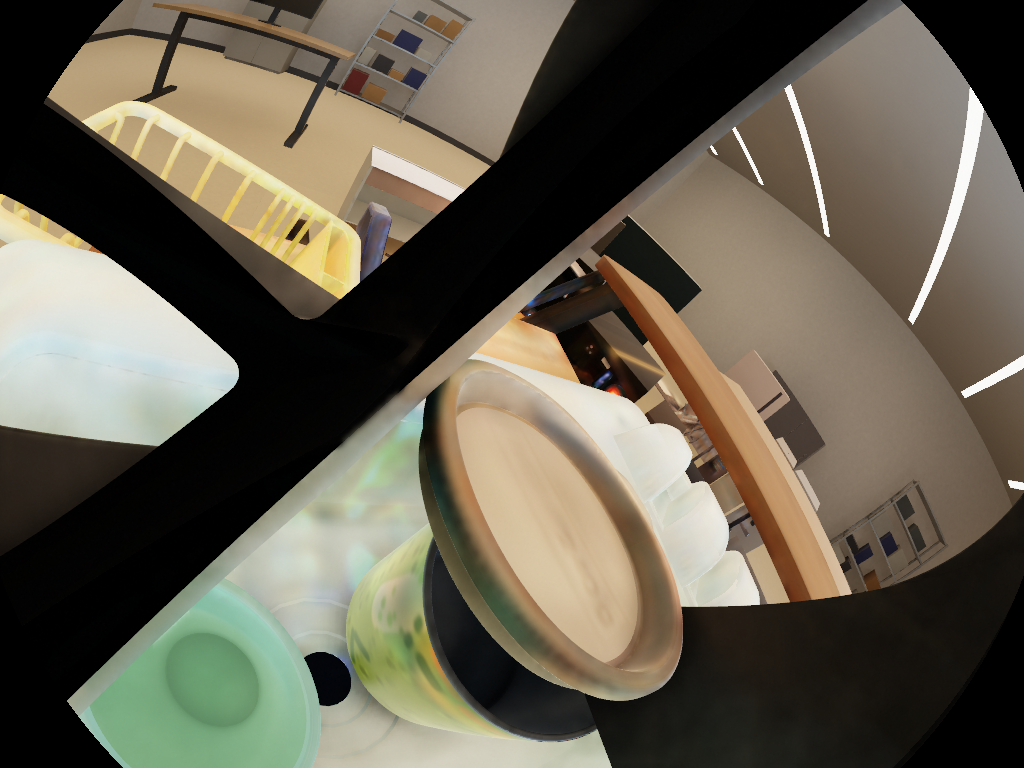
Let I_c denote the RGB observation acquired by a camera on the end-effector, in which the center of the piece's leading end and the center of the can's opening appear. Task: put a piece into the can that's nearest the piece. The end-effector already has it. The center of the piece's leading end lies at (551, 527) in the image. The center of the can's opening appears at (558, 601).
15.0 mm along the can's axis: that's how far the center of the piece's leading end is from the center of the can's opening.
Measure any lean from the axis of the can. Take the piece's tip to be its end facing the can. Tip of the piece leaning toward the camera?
Yes
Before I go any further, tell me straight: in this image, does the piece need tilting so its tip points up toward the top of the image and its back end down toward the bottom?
Yes
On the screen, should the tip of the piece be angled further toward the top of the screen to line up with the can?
Yes
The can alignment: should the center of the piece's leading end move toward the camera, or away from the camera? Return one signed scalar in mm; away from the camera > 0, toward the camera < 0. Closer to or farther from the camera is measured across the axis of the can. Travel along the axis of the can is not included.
+8.7
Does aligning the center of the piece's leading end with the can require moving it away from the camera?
Yes
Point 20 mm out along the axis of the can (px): (630, 572)
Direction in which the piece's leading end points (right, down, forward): [-0.72, 0.63, 0.31]
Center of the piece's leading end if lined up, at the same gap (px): (610, 580)
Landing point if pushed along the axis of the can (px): (503, 554)
